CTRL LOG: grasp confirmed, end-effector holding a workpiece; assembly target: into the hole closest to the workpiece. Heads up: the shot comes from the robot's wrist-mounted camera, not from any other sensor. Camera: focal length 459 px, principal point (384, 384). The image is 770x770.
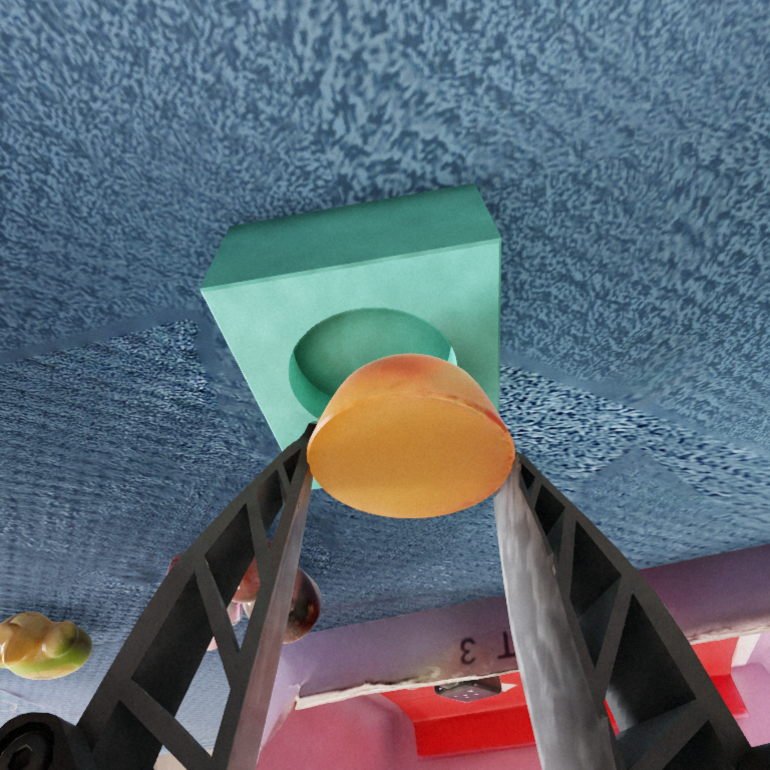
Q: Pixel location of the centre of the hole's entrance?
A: (373, 378)
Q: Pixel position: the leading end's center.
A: (408, 404)
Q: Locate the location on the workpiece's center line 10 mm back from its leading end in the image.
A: (409, 439)
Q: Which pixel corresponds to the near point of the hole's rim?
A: (366, 307)
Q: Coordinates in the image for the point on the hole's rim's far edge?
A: (378, 433)
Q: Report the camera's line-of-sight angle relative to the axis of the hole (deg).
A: 42
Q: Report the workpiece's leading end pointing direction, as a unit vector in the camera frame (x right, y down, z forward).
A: [0.02, -0.70, 0.72]
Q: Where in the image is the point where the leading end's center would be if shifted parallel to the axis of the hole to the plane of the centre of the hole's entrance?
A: (406, 381)
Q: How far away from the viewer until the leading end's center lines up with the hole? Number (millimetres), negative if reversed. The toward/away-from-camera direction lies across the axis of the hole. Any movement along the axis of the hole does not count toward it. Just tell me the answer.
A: -1.6
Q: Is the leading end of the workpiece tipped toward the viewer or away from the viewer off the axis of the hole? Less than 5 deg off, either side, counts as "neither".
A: neither
